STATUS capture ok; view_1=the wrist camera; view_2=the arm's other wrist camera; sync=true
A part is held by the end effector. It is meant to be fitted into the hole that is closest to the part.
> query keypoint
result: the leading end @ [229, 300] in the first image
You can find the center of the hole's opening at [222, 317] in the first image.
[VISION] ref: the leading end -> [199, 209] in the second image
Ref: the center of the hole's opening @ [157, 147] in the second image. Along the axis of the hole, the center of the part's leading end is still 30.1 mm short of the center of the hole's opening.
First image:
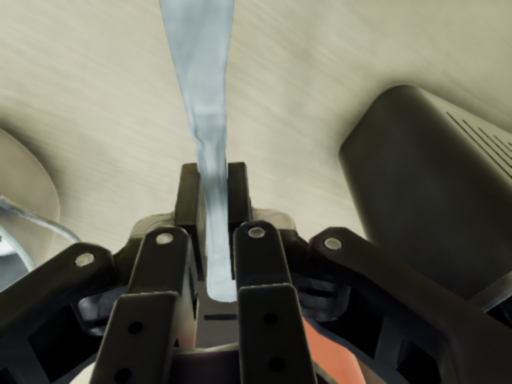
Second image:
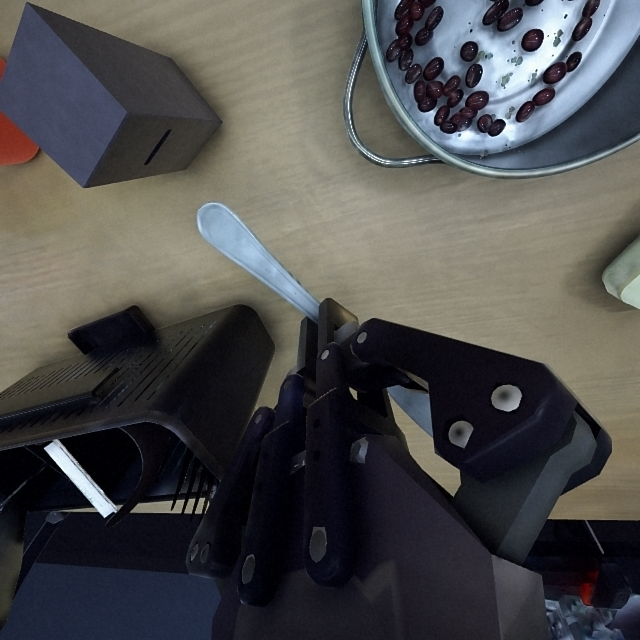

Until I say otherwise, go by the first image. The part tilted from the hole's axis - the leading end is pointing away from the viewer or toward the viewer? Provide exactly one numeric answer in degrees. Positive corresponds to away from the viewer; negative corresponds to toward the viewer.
6
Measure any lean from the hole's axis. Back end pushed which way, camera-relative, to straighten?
Away from the camera.
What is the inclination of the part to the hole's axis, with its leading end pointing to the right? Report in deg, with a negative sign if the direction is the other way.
8
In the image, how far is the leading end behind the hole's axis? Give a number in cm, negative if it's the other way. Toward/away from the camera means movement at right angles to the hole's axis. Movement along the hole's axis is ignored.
-0.75
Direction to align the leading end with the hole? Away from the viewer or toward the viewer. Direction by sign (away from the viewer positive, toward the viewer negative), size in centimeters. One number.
0.75
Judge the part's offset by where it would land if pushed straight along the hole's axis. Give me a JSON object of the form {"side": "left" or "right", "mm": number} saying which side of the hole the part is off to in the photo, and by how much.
{"side": "right", "mm": 2.5}
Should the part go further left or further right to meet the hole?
left
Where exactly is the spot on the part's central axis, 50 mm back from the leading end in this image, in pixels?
[222, 241]
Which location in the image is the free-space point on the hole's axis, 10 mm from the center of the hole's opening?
[223, 307]
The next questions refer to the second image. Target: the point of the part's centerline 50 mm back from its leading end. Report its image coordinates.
[283, 283]
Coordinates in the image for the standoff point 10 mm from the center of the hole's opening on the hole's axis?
[175, 167]
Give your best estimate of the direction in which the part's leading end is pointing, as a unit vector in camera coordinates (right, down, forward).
[-0.73, -0.65, -0.20]
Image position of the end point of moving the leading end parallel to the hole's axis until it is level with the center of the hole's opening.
[144, 150]
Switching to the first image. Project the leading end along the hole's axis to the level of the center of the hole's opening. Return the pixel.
[224, 329]
